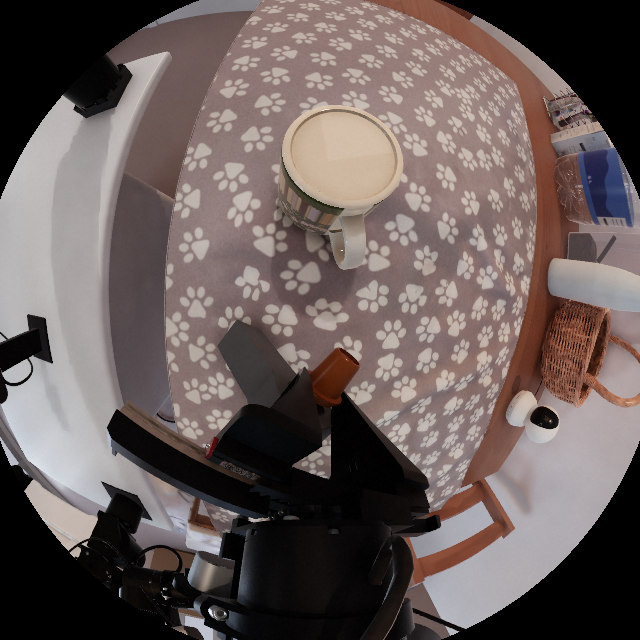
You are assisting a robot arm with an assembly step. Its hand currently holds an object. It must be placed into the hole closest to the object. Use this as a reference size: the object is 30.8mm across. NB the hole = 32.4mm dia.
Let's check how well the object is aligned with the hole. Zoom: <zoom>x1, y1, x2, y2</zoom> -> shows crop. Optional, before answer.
<zoom>260, 330, 390, 460</zoom>
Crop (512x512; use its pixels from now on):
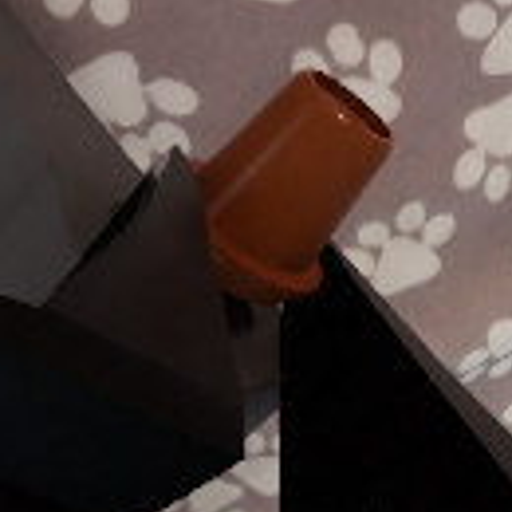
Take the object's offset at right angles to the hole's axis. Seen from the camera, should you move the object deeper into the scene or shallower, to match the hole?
Deeper
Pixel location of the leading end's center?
(225, 250)
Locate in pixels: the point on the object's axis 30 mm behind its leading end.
(342, 116)
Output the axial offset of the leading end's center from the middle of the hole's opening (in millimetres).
9 mm
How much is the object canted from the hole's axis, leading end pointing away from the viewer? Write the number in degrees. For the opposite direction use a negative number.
+6
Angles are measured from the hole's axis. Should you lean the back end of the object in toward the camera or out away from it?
away
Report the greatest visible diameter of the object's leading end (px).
161 px
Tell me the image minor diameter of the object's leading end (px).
63 px
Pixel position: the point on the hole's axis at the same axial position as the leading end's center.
(215, 232)
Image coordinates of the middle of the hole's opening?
(183, 267)
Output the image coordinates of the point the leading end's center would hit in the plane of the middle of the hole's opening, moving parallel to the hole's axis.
(191, 284)
